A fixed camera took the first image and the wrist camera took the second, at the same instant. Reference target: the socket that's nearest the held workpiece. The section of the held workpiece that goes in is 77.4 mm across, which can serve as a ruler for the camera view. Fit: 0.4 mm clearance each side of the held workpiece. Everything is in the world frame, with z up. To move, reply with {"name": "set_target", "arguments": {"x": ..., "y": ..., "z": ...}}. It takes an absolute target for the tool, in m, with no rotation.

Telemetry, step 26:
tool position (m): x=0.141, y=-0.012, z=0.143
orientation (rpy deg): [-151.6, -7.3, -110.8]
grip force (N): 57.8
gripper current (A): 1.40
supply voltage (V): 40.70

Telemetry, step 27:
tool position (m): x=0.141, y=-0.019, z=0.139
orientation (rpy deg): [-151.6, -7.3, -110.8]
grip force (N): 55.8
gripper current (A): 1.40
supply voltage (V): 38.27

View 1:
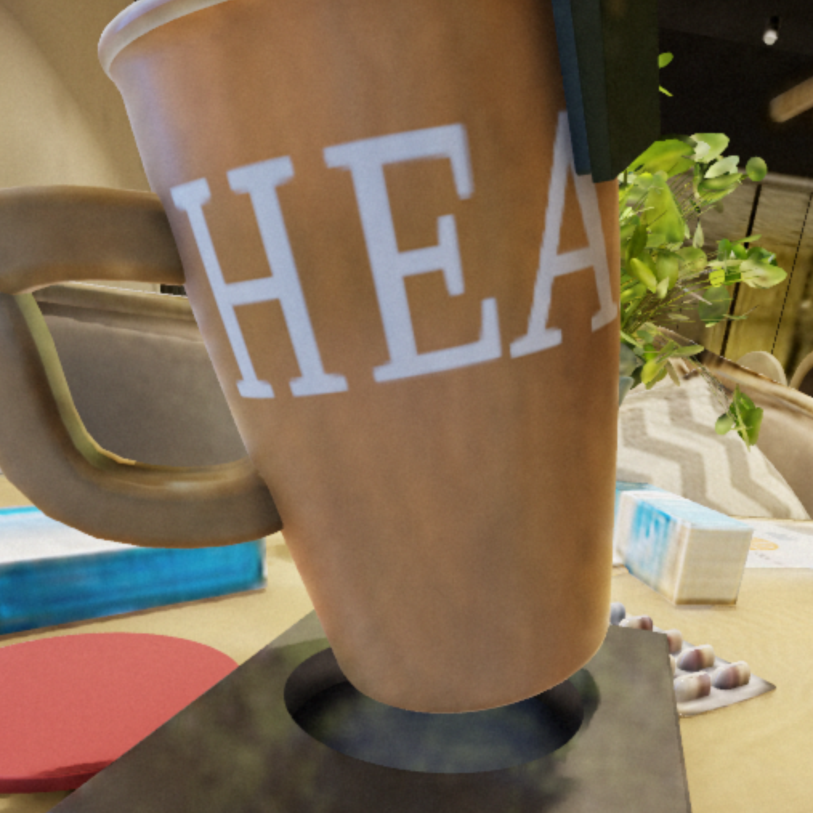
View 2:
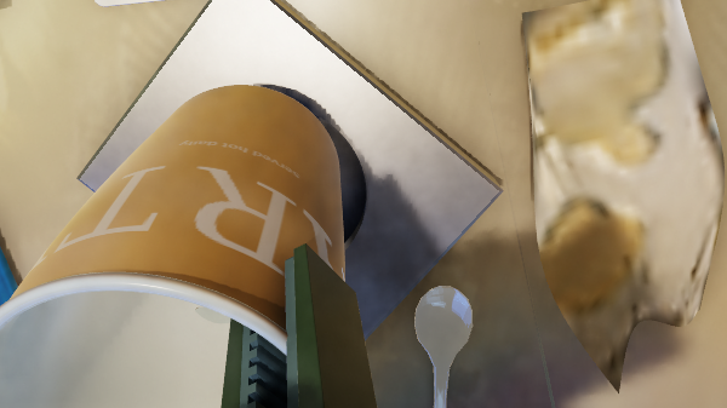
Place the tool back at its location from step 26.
{"name": "set_target", "arguments": {"x": 0.141, "y": -0.012, "z": 0.143}}
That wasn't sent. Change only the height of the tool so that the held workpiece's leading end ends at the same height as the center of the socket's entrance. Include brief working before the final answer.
Now at x=0.141, y=-0.019, z=0.139
Move by x=0.000, y=0.000, z=-0.010
x: 0.141 + 0.000 = 0.141
y: -0.019 + 0.000 = -0.019
z: 0.139 - 0.010 = 0.129
Final answer: {"name": "set_target", "arguments": {"x": 0.141, "y": -0.019, "z": 0.129}}
